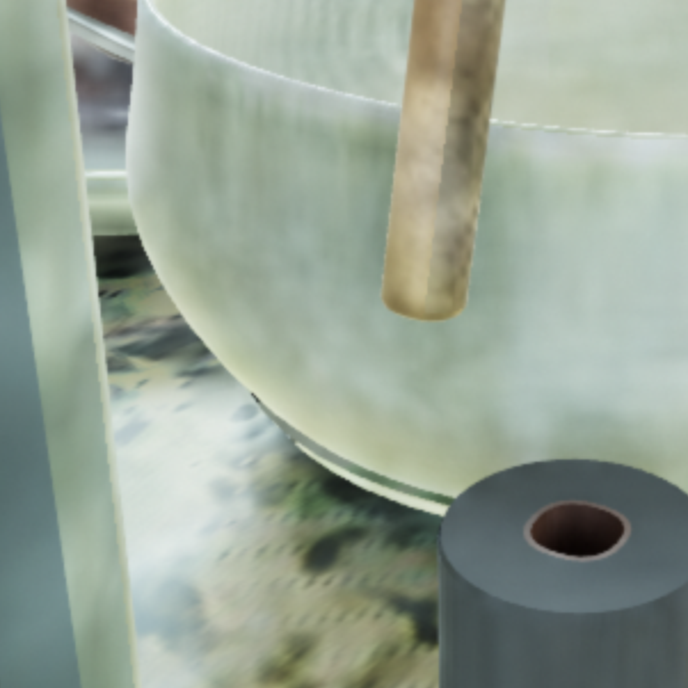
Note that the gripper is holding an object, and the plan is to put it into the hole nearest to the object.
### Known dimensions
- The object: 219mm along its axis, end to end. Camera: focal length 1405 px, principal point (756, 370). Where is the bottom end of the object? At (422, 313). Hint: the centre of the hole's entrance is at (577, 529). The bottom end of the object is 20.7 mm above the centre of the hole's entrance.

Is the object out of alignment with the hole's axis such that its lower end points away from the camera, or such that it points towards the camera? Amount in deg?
10° towards
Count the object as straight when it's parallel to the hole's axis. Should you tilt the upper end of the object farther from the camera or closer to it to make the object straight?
closer
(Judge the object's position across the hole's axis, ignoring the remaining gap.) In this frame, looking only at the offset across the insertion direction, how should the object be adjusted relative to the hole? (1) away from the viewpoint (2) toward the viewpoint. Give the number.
1
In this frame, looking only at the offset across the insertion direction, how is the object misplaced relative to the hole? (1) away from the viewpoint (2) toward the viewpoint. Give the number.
2
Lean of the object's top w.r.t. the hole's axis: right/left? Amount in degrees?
7° right
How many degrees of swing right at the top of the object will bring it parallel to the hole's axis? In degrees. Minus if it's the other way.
-7
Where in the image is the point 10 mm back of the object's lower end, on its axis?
(440, 162)
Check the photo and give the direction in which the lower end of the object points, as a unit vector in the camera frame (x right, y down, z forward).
[-0.18, 0.94, 0.27]
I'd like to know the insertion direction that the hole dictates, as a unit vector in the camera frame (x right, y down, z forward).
[-0.10, 0.88, 0.46]
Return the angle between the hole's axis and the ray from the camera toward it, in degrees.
56
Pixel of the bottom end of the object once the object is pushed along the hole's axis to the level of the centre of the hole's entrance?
(426, 571)
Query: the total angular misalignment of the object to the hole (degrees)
12
